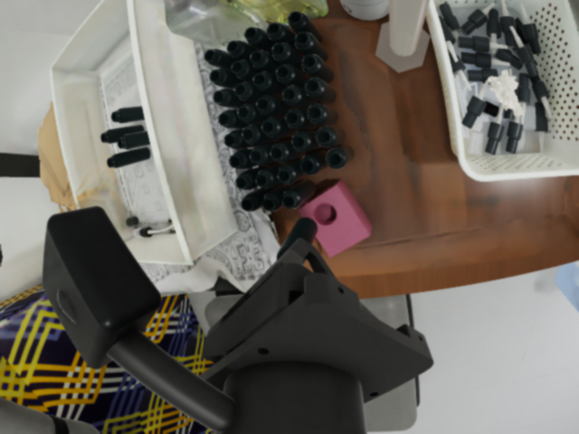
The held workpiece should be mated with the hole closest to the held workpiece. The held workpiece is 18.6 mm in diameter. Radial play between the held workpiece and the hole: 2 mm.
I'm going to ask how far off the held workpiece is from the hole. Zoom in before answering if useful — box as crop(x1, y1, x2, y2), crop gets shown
crop(260, 170, 360, 270)
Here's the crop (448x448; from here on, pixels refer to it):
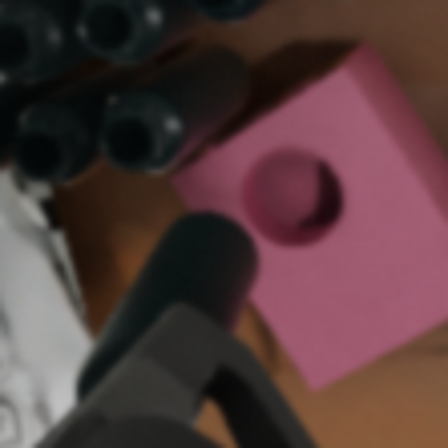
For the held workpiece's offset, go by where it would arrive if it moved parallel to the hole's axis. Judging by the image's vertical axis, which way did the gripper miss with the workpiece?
Up
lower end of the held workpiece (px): (209, 258)
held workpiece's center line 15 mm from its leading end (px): (192, 291)
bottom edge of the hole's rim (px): (289, 247)
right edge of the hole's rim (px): (343, 202)
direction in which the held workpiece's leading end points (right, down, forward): [0.25, -0.34, 0.91]
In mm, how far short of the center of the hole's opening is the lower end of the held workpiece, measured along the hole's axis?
Unclear at this size: roughly 38 to 66 mm. A closer look would help.
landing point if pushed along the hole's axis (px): (276, 181)
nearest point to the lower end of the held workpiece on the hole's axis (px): (227, 278)
